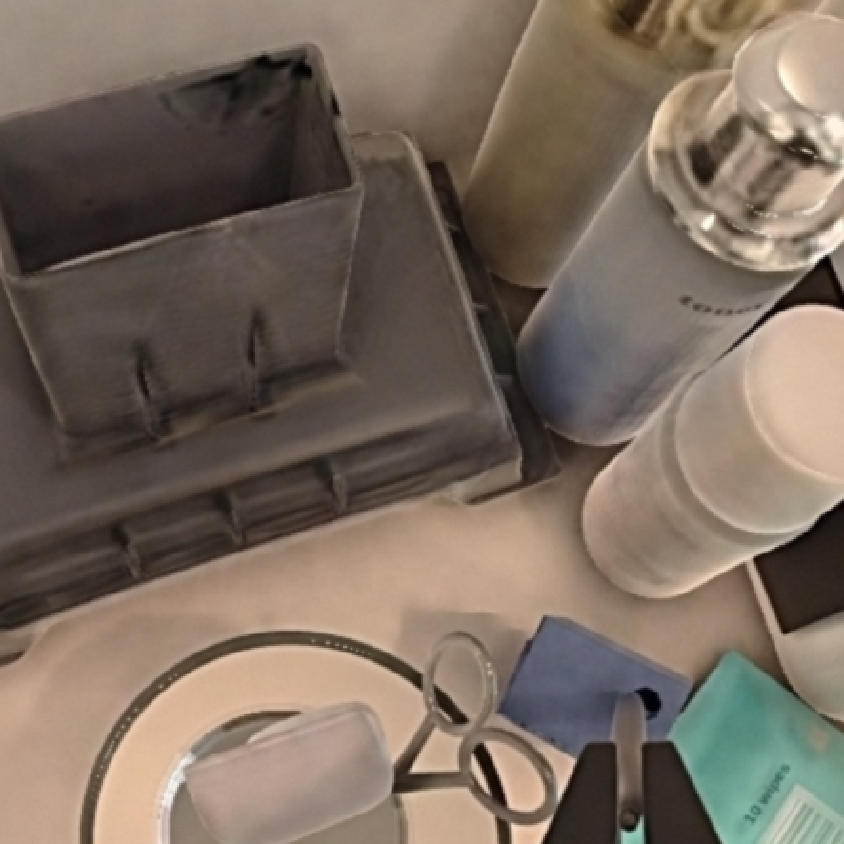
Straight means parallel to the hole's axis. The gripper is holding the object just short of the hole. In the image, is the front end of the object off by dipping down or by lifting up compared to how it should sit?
up
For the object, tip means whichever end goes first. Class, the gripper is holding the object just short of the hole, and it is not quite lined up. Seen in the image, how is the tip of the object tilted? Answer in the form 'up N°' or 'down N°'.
up 4°
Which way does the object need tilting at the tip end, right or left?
Right
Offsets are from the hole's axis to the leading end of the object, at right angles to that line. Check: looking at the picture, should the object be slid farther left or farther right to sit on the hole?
Farther right
